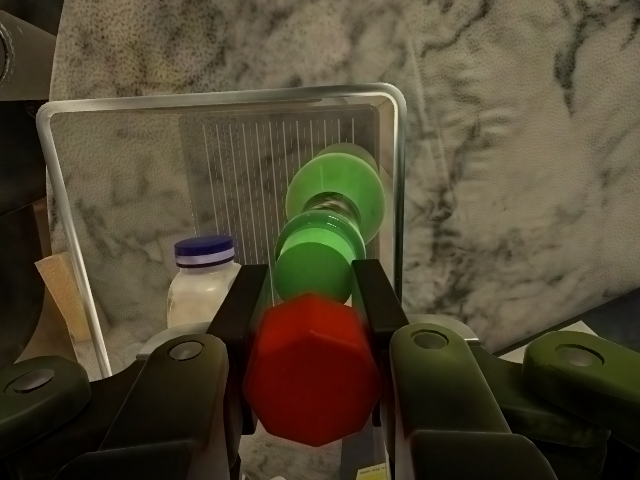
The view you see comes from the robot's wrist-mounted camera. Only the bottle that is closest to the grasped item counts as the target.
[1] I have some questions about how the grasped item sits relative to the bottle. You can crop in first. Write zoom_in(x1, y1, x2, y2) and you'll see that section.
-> zoom_in(190, 170, 430, 410)
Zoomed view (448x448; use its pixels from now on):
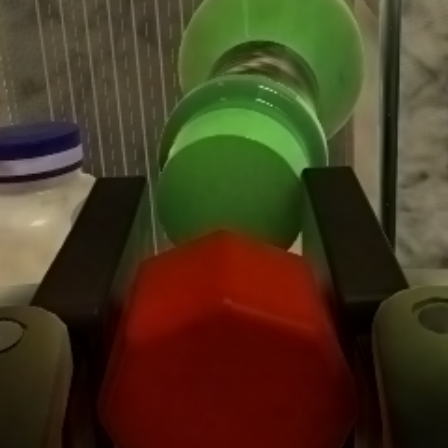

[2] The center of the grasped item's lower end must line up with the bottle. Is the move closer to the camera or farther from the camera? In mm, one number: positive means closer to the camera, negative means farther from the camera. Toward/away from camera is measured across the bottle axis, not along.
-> 1.5

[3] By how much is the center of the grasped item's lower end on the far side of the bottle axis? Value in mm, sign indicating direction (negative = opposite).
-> 1.5

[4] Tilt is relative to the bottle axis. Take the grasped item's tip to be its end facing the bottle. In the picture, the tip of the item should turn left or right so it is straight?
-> right

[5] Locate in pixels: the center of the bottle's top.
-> (229, 206)

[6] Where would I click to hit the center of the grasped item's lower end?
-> (228, 334)

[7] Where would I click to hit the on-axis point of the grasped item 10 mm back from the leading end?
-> (228, 394)

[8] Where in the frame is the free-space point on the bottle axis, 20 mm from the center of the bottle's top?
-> (208, 275)

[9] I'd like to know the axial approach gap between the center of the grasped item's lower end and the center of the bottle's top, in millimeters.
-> 28.2 mm

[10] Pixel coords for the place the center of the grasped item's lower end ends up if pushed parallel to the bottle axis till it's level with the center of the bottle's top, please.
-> (252, 221)
